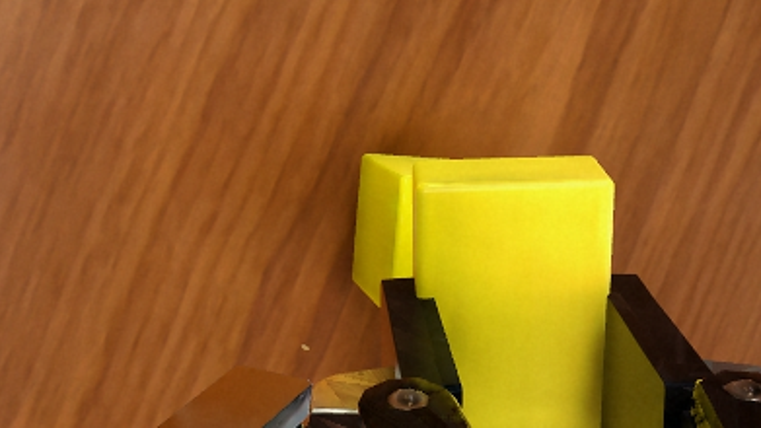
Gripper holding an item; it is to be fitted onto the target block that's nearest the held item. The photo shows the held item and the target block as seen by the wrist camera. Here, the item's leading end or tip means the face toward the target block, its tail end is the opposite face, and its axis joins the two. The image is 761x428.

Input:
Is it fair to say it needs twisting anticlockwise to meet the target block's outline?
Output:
No
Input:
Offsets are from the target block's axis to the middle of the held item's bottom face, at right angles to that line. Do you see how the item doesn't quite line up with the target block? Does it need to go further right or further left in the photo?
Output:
It needs to go further right.
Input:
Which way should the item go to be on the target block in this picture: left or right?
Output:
right
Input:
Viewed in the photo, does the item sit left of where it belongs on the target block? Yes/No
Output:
Yes
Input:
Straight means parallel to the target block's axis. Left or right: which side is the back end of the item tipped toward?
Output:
Left
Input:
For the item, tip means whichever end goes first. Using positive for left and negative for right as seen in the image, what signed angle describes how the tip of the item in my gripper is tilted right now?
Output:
-12°
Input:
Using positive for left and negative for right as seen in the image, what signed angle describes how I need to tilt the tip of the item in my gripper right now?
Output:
12°
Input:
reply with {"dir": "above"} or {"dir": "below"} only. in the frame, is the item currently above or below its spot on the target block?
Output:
{"dir": "below"}
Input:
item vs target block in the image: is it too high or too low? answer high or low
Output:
low
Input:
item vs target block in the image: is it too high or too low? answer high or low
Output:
low
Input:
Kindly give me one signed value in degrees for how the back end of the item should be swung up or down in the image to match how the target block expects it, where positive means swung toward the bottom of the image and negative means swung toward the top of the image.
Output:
-6°
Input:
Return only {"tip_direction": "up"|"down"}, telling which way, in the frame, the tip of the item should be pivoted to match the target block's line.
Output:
{"tip_direction": "down"}
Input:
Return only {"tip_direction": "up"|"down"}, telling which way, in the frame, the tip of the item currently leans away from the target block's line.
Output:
{"tip_direction": "up"}
